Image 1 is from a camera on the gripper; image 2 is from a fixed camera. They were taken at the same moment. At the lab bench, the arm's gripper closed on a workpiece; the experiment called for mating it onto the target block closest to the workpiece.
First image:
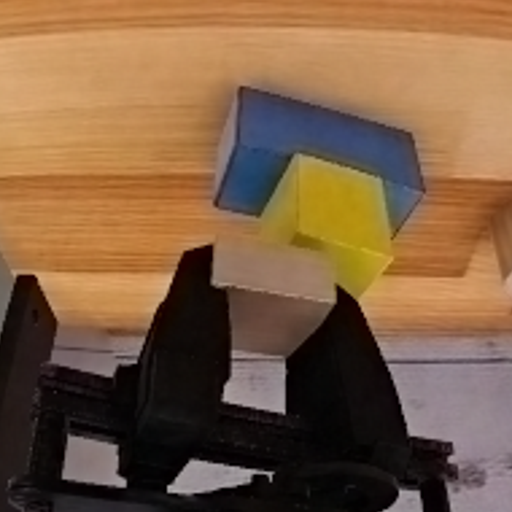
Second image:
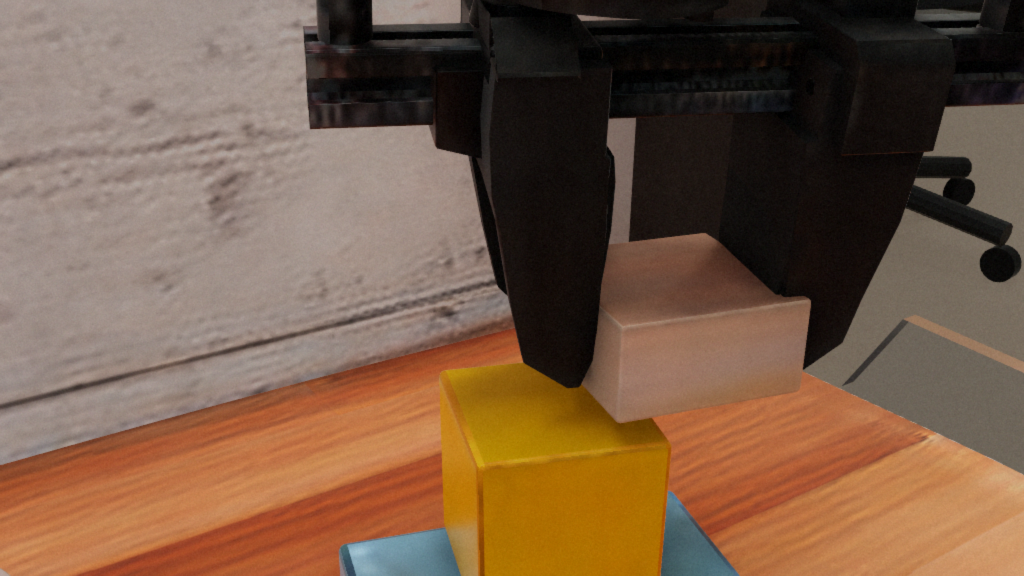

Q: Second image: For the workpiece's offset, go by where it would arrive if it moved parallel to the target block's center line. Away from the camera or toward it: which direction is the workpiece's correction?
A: Toward the camera.
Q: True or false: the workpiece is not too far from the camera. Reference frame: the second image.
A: False
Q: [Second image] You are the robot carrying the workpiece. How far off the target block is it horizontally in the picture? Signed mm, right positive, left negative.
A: +16.6 mm
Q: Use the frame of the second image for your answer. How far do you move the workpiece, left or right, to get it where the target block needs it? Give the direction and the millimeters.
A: 16.6 mm left
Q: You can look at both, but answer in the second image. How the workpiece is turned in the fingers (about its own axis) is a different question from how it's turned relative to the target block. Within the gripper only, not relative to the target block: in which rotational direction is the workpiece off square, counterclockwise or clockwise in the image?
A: Counterclockwise
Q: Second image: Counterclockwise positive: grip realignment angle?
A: -9°
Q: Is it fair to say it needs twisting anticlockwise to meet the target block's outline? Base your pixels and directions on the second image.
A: No
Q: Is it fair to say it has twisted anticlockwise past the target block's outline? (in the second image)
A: Yes
